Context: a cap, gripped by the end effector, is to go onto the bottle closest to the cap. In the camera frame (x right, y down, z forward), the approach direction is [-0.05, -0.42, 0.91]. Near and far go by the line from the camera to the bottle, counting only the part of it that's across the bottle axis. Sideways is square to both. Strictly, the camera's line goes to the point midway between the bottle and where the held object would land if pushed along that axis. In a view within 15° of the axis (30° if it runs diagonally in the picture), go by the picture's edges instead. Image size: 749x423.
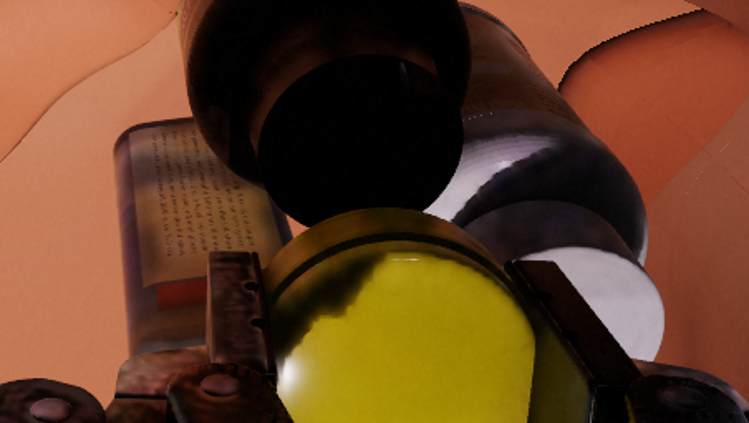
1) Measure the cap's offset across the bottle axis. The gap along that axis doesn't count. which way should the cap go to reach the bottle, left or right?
right
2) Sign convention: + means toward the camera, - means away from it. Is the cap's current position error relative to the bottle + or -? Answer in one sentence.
The error is -.
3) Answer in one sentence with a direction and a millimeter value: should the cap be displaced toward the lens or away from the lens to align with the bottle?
It should be displaced 20 mm toward the lens.
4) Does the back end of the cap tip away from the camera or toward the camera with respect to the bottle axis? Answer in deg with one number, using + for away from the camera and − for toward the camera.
-11.0
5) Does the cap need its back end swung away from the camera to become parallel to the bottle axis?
yes
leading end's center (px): (380, 335)
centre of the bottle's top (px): (360, 148)
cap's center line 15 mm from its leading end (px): (399, 389)
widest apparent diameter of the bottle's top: 209 px
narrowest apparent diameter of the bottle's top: 178 px
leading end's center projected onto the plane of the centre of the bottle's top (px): (355, 265)
